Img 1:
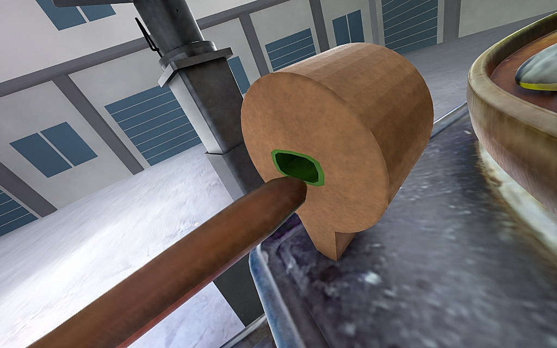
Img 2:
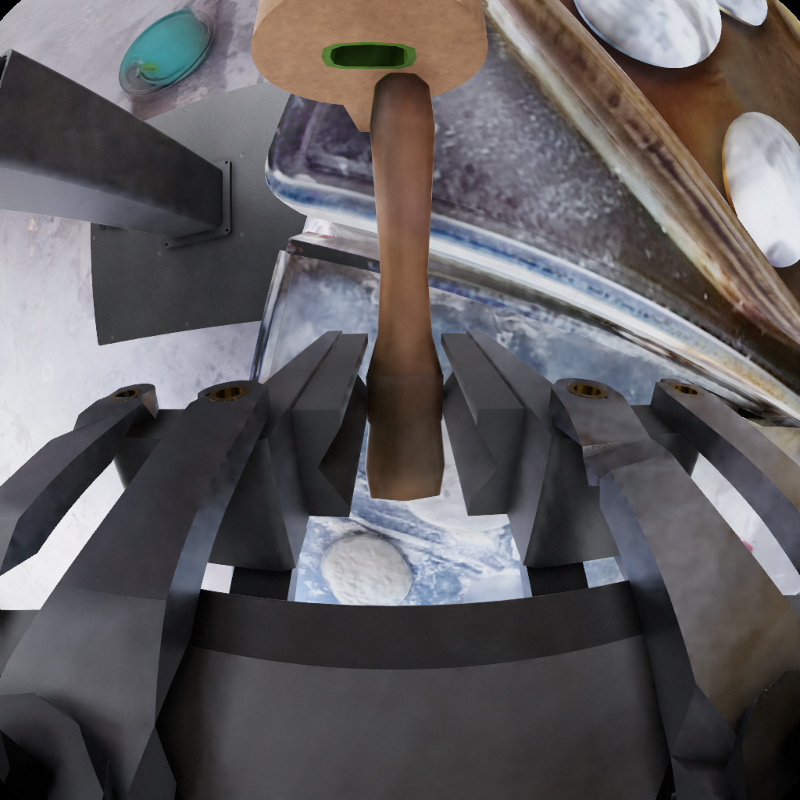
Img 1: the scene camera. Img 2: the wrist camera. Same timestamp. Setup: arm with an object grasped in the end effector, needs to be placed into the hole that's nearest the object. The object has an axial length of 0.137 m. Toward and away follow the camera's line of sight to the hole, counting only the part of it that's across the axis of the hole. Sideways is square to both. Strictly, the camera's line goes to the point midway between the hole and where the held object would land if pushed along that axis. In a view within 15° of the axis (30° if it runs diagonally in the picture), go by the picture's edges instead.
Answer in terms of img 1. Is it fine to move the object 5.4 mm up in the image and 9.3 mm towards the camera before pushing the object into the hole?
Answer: Not yet. That move goes the wrong way. Tilt the object's back end 4° down in the image and 3° away from the camera, pivoting on its leading end. Move the object 5.4 mm up in the image and 9.3 mm away from the camera. Then push it straight in.
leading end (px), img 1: (297, 181)
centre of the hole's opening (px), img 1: (295, 167)
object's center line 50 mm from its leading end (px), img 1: (161, 283)
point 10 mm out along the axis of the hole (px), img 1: (280, 179)
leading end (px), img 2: (401, 74)
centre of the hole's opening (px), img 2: (369, 56)
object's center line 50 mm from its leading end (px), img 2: (403, 207)
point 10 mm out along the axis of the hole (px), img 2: (368, 78)
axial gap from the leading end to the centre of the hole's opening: 9.5 mm
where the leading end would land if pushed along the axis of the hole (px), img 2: (401, 54)
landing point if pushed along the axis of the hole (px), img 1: (312, 168)
